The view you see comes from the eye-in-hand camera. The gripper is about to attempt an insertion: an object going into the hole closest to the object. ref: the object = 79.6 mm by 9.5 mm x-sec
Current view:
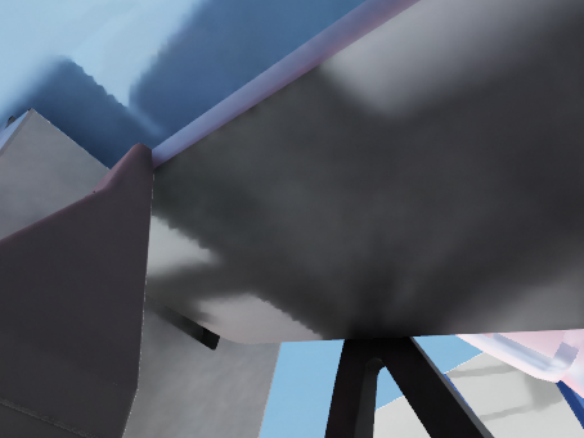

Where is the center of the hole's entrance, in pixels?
(142, 288)
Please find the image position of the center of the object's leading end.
(153, 285)
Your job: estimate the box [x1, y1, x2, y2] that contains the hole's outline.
[37, 210, 223, 351]
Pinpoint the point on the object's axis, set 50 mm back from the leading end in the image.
(238, 264)
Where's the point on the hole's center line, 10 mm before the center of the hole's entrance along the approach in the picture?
(160, 284)
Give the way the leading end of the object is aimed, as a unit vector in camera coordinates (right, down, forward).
[-0.61, 0.22, 0.76]
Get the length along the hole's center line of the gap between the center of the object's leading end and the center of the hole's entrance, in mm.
6.2 mm
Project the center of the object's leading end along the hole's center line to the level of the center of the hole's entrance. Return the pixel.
(143, 287)
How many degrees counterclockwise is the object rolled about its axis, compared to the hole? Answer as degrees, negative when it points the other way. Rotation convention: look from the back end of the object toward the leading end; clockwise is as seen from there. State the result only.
0.7
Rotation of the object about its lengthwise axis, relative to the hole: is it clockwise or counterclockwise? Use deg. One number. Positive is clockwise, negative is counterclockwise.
-0.7
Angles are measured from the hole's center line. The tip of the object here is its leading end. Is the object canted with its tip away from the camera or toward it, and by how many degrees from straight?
Tip away from the camera, 9.8°
